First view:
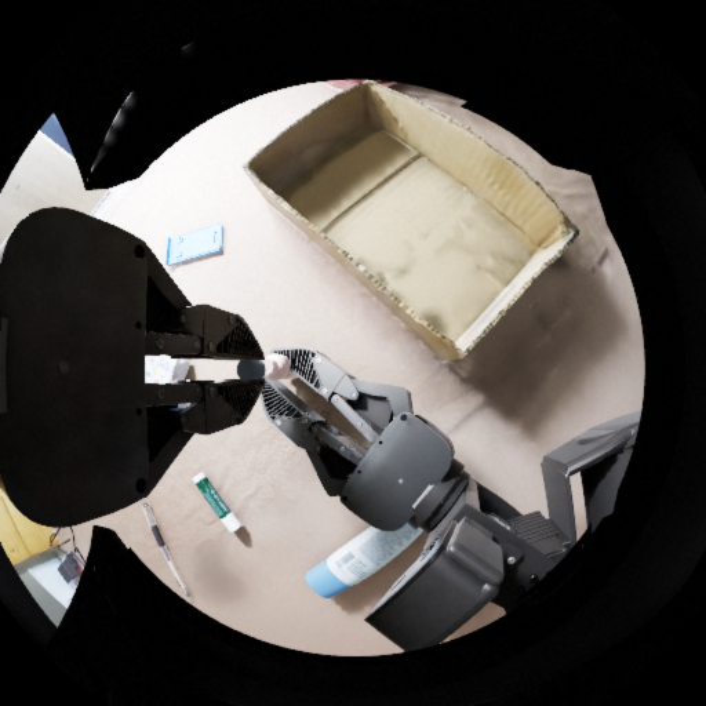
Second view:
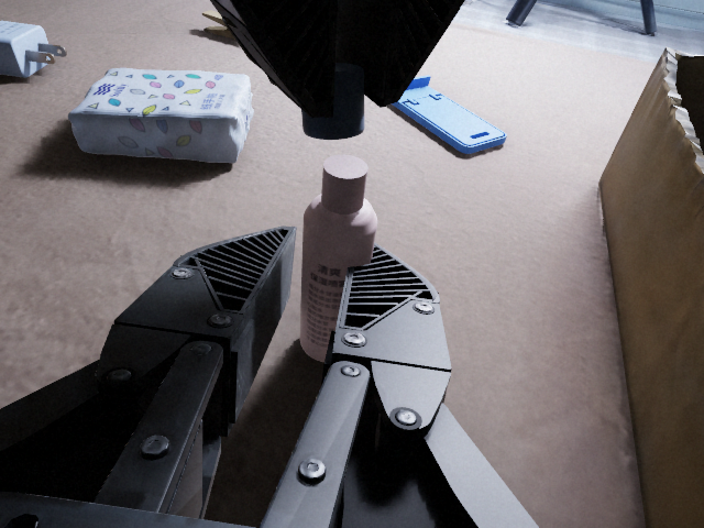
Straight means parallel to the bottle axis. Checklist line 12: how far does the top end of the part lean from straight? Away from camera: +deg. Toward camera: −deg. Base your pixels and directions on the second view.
13°
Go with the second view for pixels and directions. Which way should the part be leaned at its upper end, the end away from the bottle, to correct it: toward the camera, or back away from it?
Toward the camera
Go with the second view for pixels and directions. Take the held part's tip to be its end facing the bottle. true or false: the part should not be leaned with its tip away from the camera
false
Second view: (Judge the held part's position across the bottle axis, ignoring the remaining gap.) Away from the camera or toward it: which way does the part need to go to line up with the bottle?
toward
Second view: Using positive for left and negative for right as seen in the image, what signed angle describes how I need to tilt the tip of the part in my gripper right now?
7°
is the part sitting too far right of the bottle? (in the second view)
no
